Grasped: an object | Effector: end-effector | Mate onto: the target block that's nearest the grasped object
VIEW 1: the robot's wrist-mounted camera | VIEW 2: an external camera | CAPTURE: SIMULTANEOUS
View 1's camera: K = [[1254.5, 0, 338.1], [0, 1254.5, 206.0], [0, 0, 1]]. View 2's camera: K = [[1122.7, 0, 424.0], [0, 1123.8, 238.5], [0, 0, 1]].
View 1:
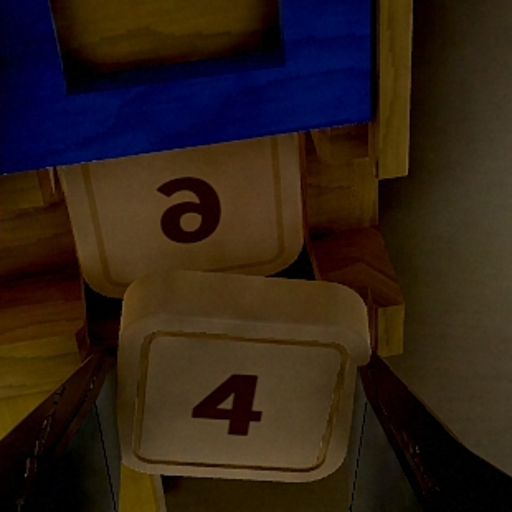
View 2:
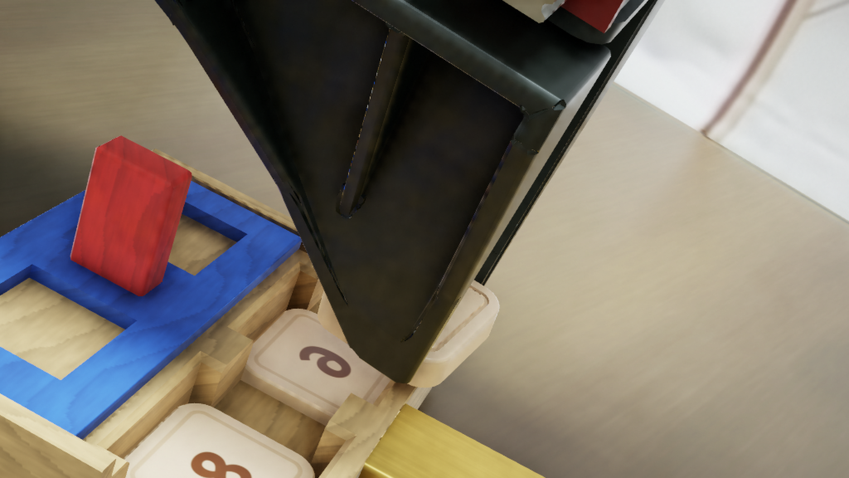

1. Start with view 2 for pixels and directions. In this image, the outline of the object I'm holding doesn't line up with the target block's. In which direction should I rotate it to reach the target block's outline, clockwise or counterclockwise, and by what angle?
Counterclockwise, 11°.
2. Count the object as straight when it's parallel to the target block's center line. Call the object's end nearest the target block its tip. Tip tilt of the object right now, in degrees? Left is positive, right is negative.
-4°
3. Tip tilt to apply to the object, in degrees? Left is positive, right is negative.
+4°
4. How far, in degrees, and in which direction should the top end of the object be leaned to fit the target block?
4° to the right
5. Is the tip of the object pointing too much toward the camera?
No
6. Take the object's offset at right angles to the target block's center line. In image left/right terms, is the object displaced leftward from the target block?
No
